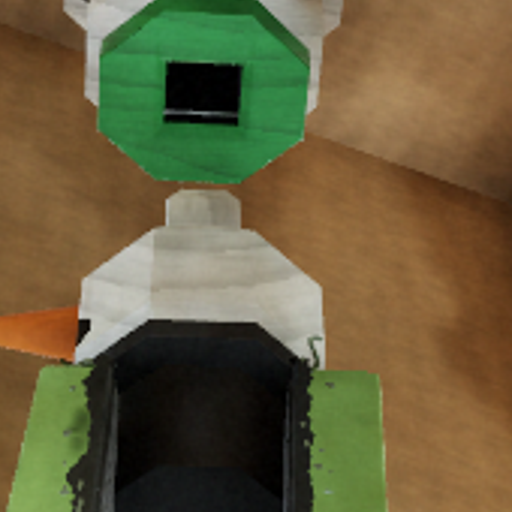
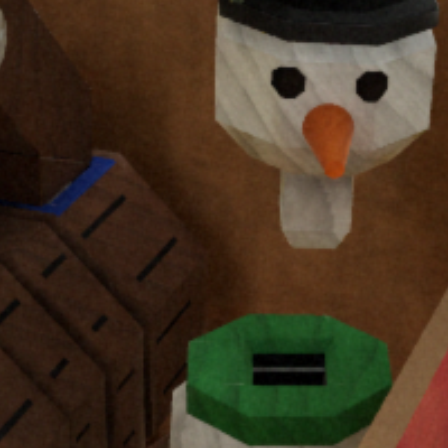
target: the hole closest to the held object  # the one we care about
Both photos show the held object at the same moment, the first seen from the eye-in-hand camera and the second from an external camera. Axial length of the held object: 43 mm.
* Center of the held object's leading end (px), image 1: (202, 208)
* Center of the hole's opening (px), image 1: (202, 100)
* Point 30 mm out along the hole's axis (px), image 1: (199, 271)
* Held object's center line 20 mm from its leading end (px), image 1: (199, 341)
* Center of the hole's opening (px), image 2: (289, 361)
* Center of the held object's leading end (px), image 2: (313, 239)
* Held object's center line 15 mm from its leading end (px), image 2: (319, 123)
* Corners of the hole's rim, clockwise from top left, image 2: (247, 341), (329, 341), (333, 383), (247, 383)
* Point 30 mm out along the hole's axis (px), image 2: (294, 138)
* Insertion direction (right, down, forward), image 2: [-0.08, 0.87, 0.48]
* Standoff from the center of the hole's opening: 16.8 mm
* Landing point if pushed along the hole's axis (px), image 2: (309, 360)
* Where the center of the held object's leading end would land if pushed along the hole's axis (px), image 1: (204, 117)
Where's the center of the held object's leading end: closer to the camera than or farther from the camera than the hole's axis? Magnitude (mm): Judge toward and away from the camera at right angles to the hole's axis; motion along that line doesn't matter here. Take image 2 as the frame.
0.4 mm farther
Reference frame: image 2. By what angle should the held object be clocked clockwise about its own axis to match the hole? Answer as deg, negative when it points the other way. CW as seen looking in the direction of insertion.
1
